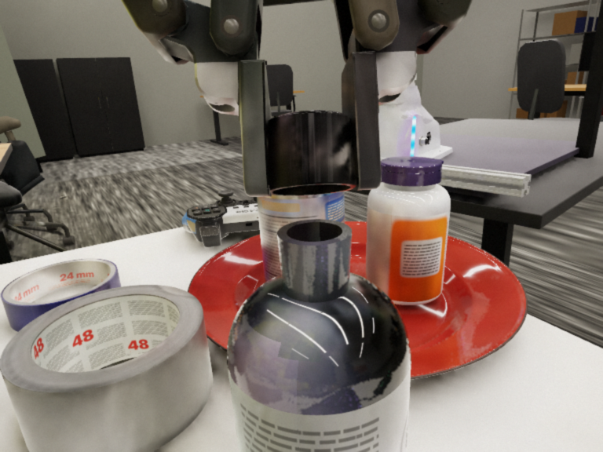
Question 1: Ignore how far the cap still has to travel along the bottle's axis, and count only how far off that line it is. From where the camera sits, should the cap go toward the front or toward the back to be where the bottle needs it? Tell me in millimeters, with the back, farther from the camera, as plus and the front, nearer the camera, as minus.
-3 mm
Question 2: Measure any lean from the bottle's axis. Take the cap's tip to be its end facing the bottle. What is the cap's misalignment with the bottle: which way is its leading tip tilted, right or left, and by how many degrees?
Right, 1.6 degrees
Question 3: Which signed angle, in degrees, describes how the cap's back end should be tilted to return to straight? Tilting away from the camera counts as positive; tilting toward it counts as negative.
-21.3°
